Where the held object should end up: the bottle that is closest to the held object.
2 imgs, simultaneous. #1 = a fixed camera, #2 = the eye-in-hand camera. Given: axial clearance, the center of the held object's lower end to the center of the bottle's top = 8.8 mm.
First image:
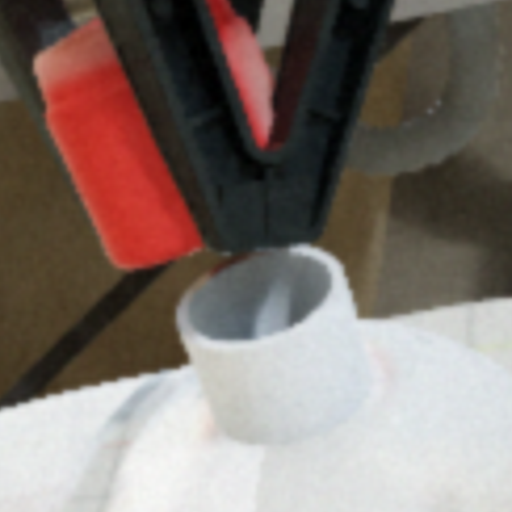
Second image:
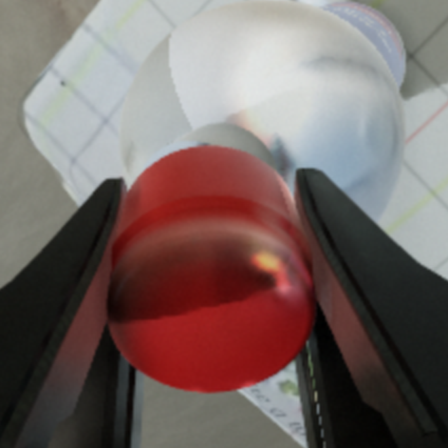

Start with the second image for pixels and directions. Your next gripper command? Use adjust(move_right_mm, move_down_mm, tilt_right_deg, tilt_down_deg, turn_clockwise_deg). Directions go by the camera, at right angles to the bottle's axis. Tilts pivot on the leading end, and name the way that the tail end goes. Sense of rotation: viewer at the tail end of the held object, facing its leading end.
adjust(-5.8, -0.3, -20, -4, 0)
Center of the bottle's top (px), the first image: (258, 295)
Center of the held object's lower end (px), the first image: (215, 226)
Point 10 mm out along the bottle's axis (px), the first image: (236, 232)
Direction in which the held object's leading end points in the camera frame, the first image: [0.43, 0.88, 0.19]
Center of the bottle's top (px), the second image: (194, 199)
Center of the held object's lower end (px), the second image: (209, 221)
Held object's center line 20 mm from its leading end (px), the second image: (211, 284)
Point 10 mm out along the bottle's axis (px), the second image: (173, 218)
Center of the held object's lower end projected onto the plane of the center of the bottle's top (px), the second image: (226, 204)
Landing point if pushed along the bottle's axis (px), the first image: (234, 280)
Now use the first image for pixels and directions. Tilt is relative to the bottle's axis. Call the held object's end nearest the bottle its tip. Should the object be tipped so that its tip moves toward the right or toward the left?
Its tip should move toward the left.
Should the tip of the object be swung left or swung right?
It should be swung left.
